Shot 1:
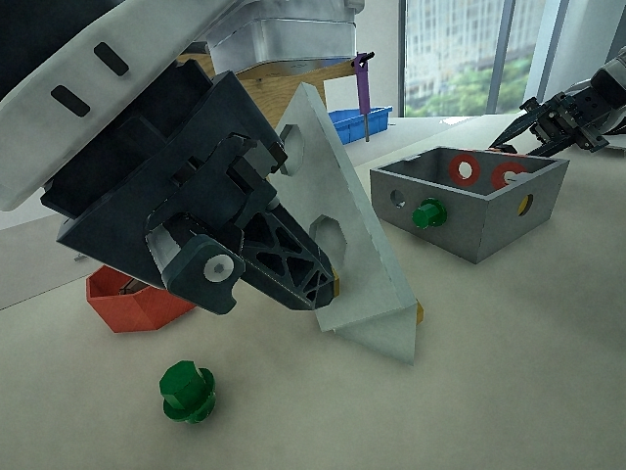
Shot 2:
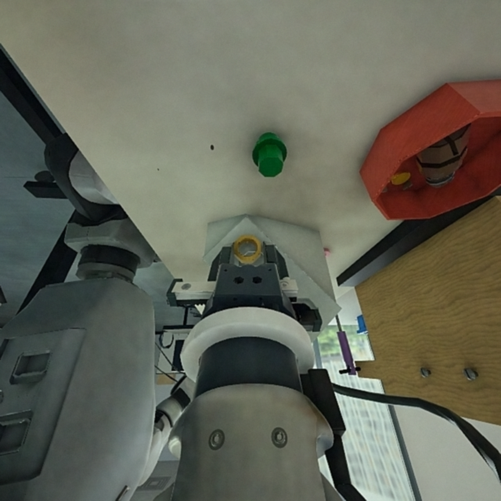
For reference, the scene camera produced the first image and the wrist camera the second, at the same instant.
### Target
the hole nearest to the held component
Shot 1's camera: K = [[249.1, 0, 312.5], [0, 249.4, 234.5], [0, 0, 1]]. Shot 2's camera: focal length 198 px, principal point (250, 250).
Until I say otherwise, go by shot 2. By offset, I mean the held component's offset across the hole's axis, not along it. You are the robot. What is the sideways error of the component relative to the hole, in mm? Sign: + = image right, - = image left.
-7.3 mm
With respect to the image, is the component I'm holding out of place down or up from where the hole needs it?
up
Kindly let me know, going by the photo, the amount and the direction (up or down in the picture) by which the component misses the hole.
Up, 16.1 mm
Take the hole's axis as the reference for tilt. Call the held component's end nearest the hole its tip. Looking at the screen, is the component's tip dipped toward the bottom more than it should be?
Yes
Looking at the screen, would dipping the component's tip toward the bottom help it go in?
No
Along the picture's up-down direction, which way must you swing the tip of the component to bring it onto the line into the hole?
Upward
